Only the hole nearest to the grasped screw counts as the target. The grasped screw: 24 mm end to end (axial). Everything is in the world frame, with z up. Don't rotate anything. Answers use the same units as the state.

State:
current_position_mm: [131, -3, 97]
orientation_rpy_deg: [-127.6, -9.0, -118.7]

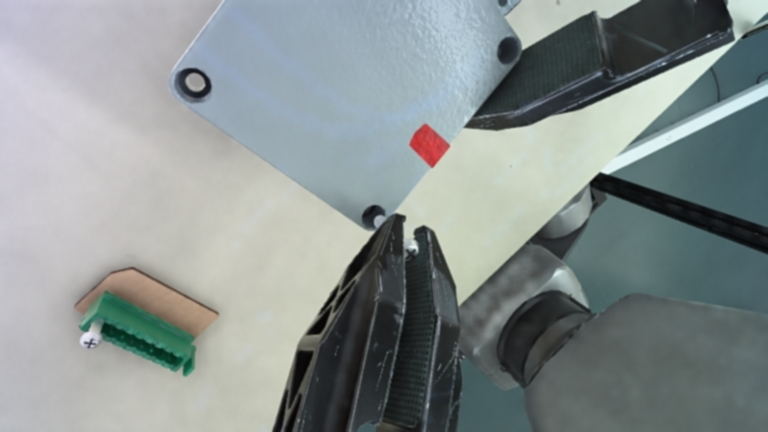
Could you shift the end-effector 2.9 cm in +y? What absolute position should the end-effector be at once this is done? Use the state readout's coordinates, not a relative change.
[131, 26, 97]
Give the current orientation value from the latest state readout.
[-127.6, -9.0, -118.7]
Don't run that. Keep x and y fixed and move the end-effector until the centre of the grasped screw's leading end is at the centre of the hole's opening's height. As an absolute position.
[131, -3, 96]
